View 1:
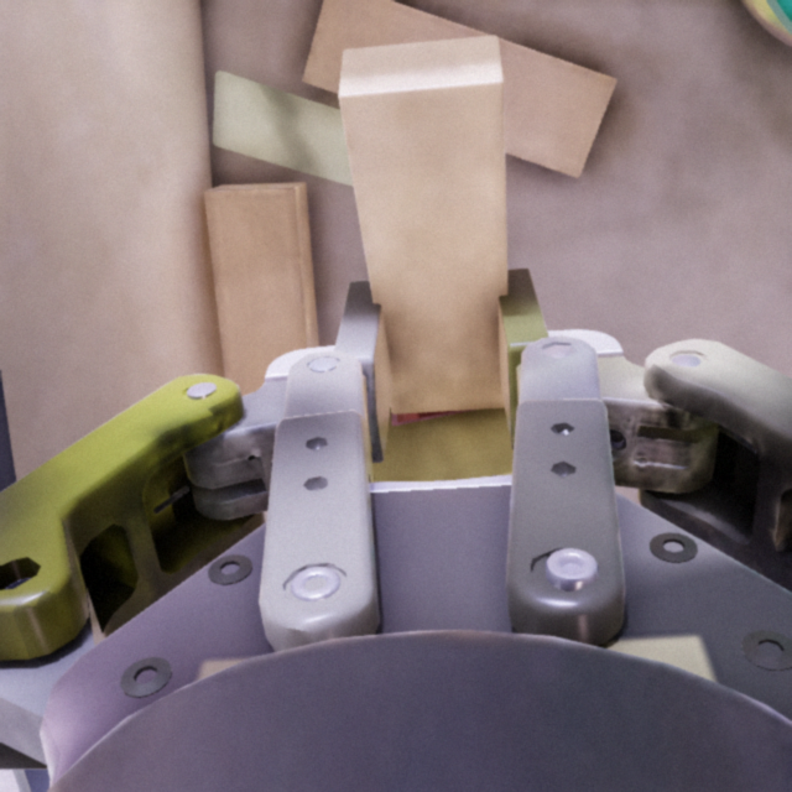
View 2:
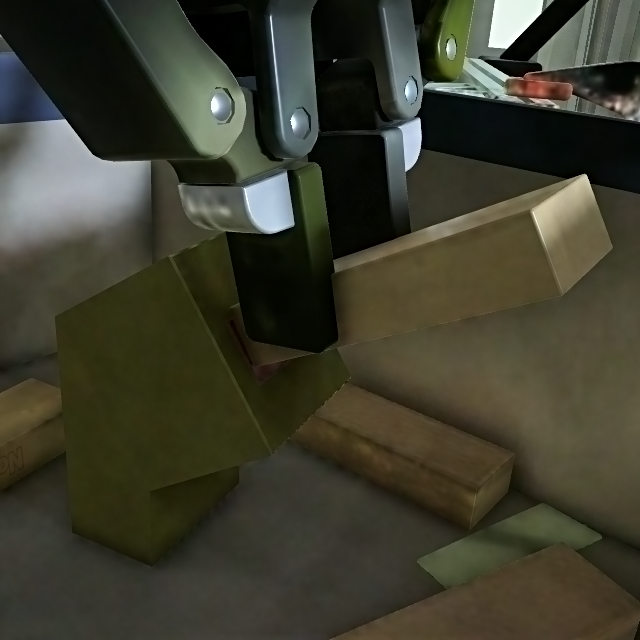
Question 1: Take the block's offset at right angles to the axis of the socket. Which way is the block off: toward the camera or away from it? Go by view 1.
Toward the camera, 3 mm.

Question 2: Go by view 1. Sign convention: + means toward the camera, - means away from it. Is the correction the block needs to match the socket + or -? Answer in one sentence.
The correction is -.

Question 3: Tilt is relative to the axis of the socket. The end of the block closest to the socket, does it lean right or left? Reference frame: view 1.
It leans left.

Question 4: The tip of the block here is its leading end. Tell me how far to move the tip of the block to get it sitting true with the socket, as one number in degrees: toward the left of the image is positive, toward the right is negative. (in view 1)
-12°
